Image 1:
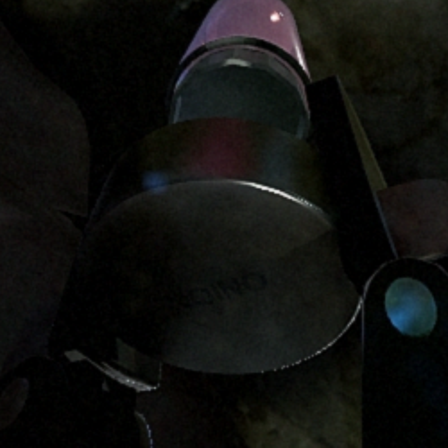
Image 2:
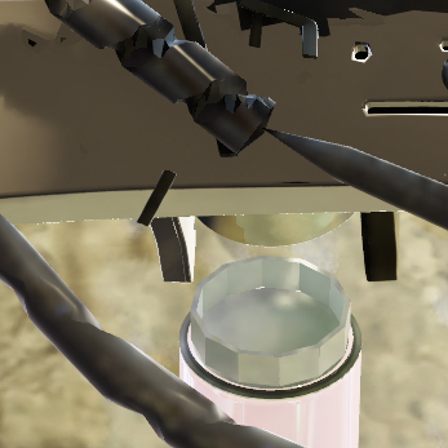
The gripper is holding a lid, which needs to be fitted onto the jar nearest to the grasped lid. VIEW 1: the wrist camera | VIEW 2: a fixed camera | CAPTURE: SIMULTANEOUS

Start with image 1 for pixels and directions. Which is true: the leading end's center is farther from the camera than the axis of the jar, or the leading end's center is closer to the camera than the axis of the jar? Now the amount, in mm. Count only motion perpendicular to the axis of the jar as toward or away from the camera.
closer, 2.4 mm
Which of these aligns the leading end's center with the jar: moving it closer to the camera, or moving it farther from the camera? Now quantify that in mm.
farther, 2.4 mm
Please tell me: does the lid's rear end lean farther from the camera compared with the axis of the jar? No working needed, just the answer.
yes
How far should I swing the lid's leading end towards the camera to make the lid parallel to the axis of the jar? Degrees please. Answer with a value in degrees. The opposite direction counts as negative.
-11.1
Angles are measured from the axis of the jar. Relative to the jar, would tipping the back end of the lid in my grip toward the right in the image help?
No
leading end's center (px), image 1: [225, 216]
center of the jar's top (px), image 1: [237, 127]
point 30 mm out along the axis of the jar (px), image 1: [227, 204]
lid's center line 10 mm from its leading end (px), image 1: [219, 272]
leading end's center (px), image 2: [277, 175]
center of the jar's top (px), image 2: [270, 305]
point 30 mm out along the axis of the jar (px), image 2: [271, 204]
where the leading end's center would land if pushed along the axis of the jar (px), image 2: [276, 299]
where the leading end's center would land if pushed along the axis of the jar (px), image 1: [238, 118]
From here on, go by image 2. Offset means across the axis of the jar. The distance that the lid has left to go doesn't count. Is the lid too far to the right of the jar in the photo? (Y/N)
Y
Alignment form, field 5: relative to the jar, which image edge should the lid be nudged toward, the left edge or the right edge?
Left edge
